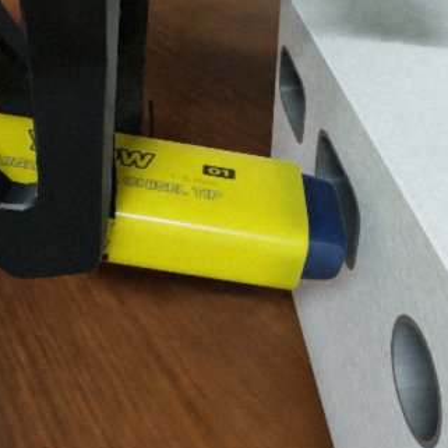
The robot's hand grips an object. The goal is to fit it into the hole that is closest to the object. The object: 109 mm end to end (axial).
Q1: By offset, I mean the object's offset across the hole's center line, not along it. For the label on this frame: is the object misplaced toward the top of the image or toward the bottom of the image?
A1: Bottom

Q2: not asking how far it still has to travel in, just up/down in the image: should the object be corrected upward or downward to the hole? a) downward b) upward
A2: b

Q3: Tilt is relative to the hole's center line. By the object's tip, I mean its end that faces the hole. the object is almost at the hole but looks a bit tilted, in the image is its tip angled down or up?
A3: its tip is angled down.

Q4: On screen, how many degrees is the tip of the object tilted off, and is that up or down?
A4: 12°, down

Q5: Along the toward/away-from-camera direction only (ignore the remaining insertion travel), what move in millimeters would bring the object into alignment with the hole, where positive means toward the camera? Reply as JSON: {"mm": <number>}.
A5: {"mm": -11.9}

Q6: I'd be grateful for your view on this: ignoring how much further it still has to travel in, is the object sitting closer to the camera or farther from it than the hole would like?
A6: closer
